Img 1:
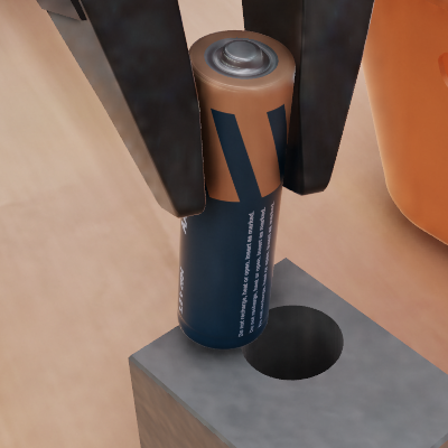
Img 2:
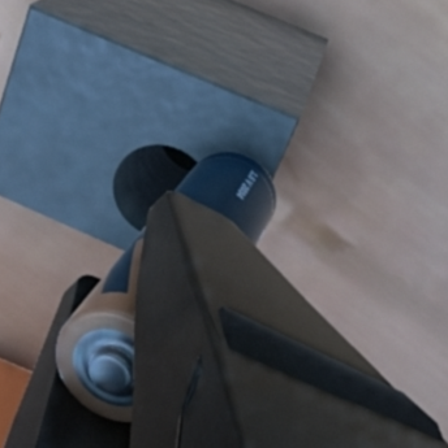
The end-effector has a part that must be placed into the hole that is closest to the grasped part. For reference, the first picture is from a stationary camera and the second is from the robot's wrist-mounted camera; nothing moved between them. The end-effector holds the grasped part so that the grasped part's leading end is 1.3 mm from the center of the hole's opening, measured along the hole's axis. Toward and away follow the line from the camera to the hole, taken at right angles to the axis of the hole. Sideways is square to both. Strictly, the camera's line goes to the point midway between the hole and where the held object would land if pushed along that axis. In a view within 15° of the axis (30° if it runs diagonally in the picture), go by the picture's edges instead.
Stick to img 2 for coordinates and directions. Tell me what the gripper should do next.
Swing the part's tail end 3.8 deg to the right and 3.8 deg nearer to the camera, pivoting on its leading end. Move the part 9.7 mm to the left and 6.5 mm further from the camera. Then push it straight in.
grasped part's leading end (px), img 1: (222, 318)
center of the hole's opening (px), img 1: (292, 341)
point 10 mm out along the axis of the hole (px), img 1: (292, 295)
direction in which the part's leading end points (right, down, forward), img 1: [-0.14, 0.75, 0.65]
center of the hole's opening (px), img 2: (161, 192)
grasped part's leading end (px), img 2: (232, 193)
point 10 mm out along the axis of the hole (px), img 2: (145, 217)
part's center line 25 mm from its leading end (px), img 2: (182, 267)
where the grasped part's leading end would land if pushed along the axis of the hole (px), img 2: (233, 190)
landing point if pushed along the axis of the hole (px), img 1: (222, 323)
